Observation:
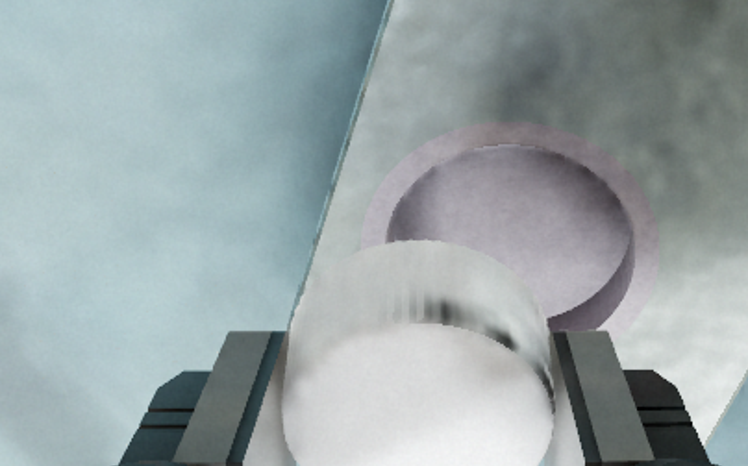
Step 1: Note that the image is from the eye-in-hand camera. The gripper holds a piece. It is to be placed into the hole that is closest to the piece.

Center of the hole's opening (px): (509, 257)
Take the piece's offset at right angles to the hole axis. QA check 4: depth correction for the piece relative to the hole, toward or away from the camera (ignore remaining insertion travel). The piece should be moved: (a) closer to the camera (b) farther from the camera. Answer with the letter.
b
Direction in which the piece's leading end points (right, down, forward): [-0.02, -0.66, 0.75]
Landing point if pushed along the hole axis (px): (436, 215)
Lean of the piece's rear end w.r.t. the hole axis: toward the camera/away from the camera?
Away
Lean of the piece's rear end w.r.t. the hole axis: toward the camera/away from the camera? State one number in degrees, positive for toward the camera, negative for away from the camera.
-4.6
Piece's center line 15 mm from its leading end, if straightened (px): (410, 414)
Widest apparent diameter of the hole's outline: 250 px
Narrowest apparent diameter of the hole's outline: 212 px
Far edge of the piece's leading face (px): (414, 430)
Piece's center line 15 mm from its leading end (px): (418, 422)
